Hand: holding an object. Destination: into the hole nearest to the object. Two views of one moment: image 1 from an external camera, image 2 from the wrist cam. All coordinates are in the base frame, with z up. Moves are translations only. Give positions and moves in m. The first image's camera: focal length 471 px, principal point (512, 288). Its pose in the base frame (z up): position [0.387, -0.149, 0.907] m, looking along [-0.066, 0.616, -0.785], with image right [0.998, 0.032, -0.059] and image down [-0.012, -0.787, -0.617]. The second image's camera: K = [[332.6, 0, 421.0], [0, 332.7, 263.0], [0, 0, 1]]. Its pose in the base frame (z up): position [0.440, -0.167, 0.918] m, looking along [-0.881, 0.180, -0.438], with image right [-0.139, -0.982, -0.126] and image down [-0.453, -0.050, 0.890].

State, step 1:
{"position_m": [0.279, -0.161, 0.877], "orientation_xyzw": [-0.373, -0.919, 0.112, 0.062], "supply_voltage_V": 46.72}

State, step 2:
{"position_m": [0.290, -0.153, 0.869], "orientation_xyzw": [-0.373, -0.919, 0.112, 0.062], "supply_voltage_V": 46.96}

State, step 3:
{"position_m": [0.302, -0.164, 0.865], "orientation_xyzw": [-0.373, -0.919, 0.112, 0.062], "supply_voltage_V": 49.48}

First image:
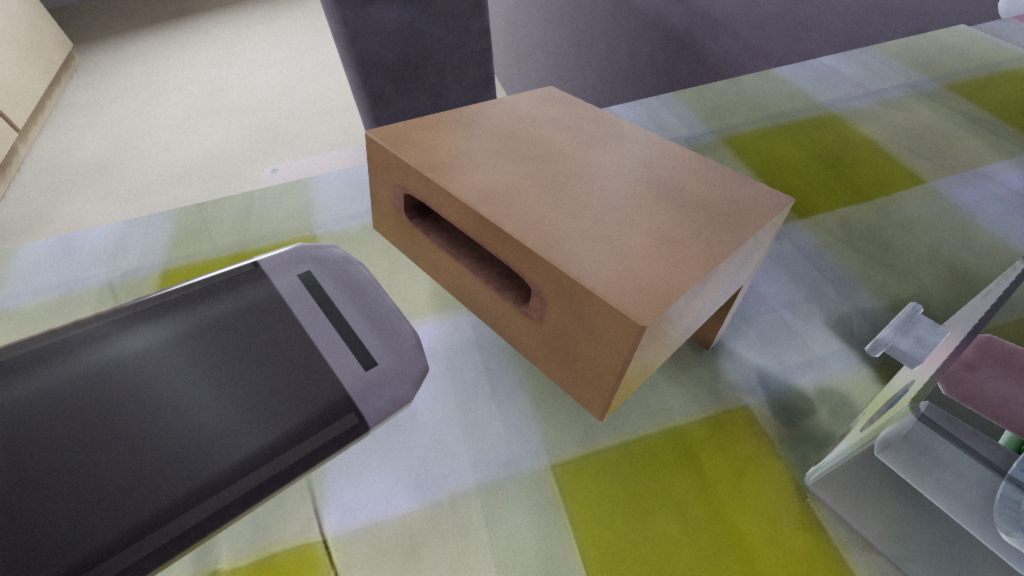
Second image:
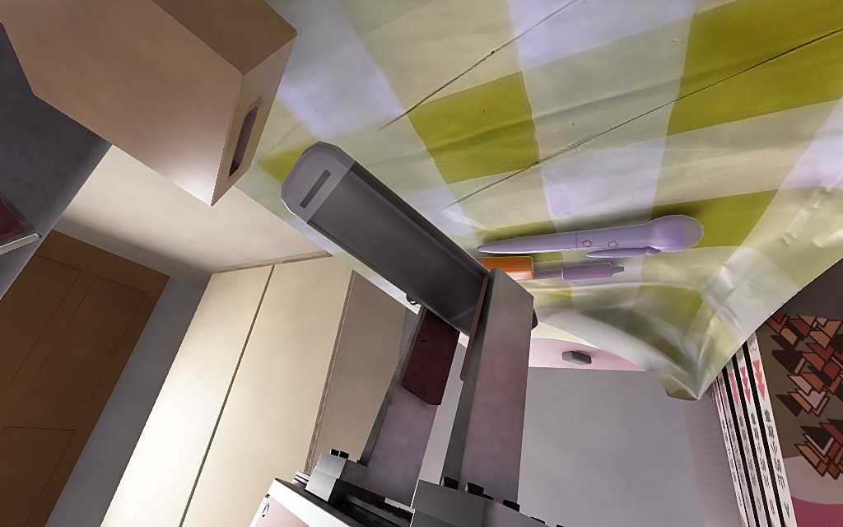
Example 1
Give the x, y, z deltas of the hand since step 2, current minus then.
[0.012, -0.011, -0.004]
